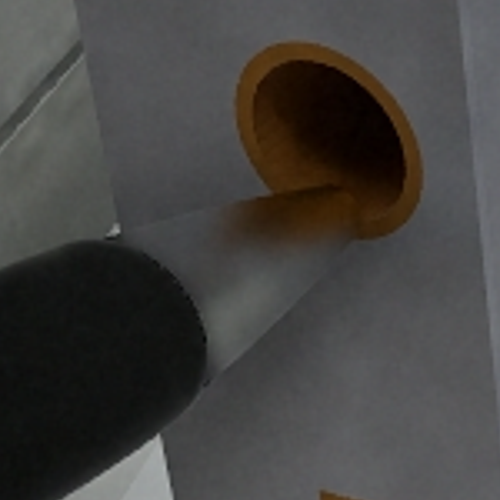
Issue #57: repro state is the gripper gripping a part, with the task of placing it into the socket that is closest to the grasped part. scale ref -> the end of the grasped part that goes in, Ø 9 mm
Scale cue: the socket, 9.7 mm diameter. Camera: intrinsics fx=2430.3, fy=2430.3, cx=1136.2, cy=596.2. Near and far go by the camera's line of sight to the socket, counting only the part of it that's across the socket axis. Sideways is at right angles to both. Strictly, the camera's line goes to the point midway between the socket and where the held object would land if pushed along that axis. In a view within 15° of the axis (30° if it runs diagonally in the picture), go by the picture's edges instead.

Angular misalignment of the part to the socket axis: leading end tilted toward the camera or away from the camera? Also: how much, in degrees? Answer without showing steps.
Away, 4.5 degrees
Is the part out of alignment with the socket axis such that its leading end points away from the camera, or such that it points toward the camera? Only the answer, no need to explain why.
Away
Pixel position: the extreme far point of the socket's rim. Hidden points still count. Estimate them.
(278, 179)
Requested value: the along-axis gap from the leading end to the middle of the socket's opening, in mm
0.3 mm
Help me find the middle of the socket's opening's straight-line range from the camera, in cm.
14.5 cm
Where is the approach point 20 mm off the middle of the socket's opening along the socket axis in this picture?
(97, 306)
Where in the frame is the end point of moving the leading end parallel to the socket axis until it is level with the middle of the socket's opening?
(338, 210)
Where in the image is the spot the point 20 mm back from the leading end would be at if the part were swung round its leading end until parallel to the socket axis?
(110, 382)
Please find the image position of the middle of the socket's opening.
(328, 142)
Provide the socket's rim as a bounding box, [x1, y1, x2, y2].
[251, 60, 405, 221]
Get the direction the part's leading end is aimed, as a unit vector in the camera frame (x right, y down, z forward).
[0.30, -0.45, 0.84]
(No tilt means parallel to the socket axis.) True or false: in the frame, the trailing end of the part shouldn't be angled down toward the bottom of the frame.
False
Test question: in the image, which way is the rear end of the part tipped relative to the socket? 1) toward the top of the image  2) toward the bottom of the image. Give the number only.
1
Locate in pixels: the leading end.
(335, 213)
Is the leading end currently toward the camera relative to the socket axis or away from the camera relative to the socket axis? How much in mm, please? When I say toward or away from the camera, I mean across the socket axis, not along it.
Away, 2.7 mm
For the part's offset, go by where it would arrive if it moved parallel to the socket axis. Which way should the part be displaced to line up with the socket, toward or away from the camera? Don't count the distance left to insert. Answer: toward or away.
toward
